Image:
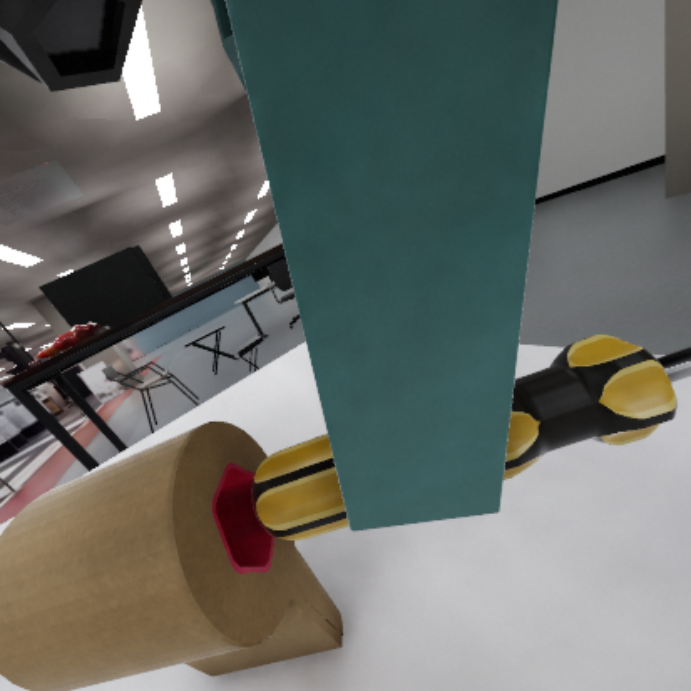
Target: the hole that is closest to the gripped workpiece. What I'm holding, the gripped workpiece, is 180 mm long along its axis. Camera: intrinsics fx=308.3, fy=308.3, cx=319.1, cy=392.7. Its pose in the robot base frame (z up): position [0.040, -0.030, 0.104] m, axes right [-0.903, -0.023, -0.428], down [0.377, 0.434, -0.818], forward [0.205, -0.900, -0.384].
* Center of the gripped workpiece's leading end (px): (260, 504)
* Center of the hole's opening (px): (248, 515)
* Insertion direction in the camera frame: [-0.90, 0.38, 0.20]
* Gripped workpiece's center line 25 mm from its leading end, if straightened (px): (358, 470)
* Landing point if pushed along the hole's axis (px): (244, 510)
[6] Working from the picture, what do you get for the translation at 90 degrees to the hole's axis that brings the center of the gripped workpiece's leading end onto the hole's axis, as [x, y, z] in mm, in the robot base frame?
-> [0.0, 0.0, -2.1]
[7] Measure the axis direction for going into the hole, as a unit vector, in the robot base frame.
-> [1.00, 0.00, 0.00]
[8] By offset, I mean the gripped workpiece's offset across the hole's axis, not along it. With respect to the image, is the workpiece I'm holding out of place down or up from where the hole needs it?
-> up
